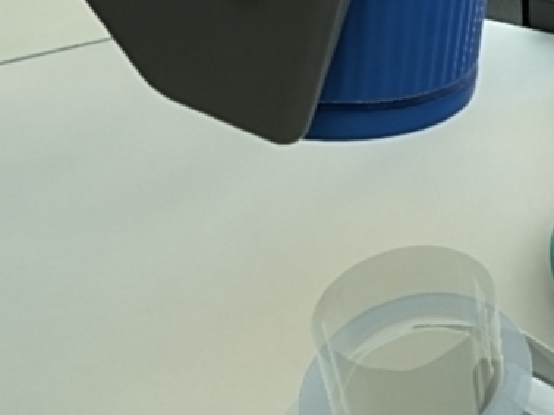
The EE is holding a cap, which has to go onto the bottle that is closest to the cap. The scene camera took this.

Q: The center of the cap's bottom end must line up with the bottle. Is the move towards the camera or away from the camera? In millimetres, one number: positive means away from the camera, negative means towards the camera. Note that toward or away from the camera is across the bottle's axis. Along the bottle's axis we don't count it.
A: -1
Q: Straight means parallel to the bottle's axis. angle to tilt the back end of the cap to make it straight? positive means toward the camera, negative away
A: -5°
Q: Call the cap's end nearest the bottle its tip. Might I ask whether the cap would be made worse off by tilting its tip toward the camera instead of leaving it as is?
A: No
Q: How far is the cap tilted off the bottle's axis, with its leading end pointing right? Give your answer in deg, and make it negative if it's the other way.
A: -11
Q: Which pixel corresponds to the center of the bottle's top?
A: x=405, y=303
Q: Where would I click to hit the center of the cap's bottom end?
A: x=334, y=70
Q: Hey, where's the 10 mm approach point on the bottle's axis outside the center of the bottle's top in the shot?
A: x=394, y=241
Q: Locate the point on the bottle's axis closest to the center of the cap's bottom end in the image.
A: x=364, y=69
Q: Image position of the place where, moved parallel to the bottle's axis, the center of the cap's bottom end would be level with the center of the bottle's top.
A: x=381, y=303
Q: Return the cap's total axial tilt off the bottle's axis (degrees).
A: 12°
